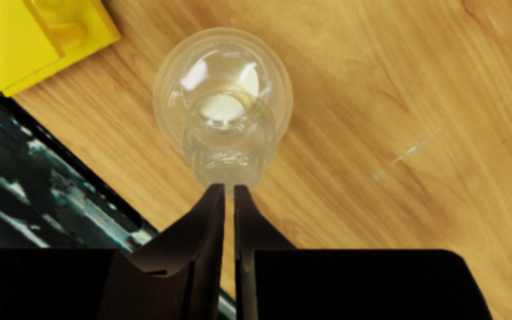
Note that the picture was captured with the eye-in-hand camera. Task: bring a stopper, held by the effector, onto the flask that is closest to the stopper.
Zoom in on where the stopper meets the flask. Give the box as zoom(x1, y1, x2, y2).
zoom(150, 10, 330, 190)
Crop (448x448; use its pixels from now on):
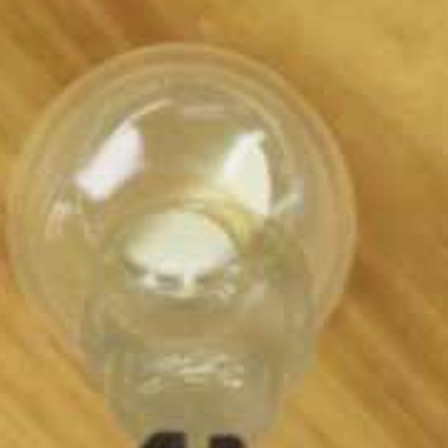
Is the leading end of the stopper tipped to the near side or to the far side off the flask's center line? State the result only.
near side
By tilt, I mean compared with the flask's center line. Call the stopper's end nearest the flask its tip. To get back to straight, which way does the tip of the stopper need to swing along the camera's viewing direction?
Away from the camera
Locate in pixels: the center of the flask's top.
[179, 272]
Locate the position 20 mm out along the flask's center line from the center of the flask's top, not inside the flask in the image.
[176, 306]
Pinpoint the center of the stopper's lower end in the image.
[200, 292]
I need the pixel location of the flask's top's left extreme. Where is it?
[99, 266]
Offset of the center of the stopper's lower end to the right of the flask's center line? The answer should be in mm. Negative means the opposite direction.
3.9
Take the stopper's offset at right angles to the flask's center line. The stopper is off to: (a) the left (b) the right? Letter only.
b
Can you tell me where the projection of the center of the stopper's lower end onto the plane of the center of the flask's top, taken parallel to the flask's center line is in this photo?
[200, 264]
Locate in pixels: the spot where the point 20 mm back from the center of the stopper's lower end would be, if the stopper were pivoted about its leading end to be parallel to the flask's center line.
[199, 332]
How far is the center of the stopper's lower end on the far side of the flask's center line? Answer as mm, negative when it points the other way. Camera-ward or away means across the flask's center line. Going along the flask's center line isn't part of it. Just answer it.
-1.8
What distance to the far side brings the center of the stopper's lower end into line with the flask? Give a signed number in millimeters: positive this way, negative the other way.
1.8
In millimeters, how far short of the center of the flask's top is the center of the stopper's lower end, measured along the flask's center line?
17.1 mm
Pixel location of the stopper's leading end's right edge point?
[313, 299]
